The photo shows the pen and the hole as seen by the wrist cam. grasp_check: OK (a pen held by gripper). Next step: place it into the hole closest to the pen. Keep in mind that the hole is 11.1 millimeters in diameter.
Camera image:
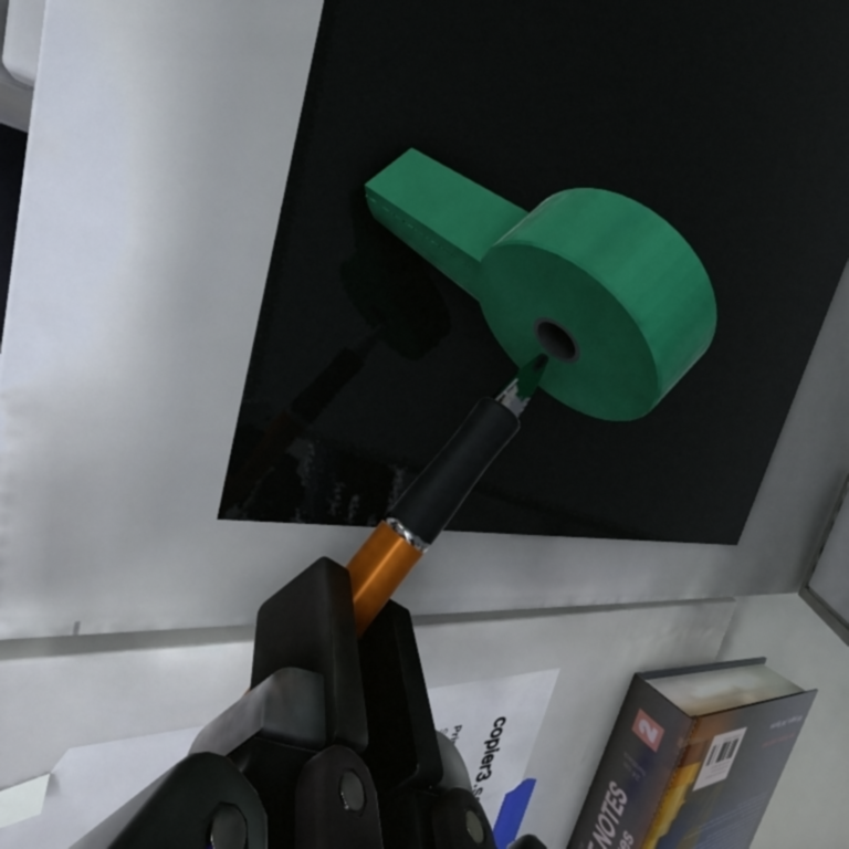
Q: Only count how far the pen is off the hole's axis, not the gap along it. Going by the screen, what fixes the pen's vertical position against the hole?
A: Bring it higher
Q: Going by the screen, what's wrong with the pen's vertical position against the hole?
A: It's low
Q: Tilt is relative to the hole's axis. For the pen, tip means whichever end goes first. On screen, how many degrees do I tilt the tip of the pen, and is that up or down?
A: 7°, down
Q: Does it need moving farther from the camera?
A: No.
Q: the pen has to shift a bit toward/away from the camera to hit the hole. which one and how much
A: toward, 5.0 mm
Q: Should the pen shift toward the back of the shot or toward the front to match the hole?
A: Toward the front
